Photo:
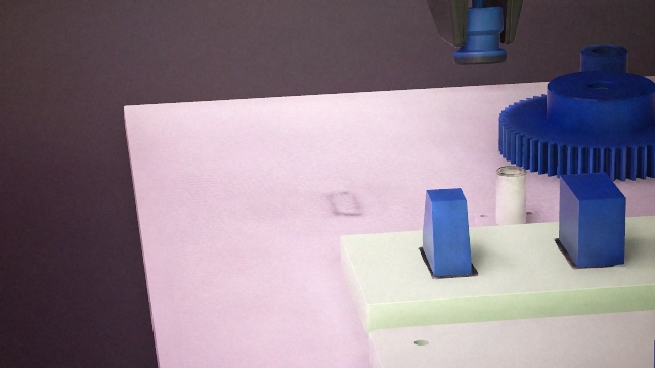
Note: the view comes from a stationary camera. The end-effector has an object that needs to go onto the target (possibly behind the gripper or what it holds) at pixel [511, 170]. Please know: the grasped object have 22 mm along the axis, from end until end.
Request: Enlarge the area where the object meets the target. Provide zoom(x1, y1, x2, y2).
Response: zoom(330, 0, 640, 310)
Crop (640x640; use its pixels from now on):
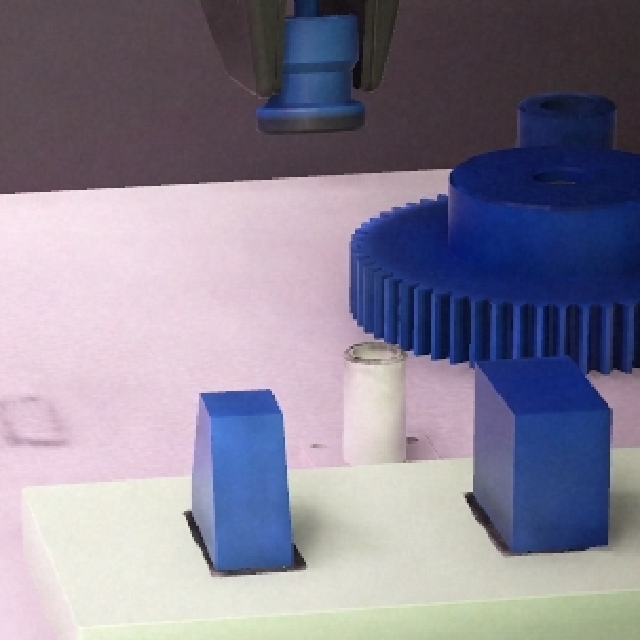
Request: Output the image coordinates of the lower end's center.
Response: (311, 130)
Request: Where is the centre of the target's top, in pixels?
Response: (375, 351)
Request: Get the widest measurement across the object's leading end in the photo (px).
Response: 111
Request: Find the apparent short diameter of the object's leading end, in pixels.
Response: 6
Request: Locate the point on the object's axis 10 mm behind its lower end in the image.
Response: (308, 54)
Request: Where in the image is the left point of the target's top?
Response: (342, 351)
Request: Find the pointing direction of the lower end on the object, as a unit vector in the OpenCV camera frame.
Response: [0.05, 0.99, 0.10]
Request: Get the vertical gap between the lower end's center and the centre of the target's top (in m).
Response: 0.031
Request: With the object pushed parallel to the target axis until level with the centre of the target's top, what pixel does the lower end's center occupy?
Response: (310, 357)
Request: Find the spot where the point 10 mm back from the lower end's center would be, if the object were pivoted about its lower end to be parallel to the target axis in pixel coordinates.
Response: (311, 56)
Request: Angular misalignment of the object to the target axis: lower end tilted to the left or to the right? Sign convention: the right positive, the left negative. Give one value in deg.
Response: 3
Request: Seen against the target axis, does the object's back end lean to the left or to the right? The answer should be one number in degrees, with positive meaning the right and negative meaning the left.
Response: -3
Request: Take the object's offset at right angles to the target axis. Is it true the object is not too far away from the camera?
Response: Yes
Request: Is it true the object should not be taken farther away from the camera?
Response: No
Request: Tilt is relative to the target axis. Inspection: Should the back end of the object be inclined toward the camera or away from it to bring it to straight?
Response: The back end should be inclined 13° toward the camera.
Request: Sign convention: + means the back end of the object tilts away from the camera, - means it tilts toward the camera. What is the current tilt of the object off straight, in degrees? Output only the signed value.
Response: +13
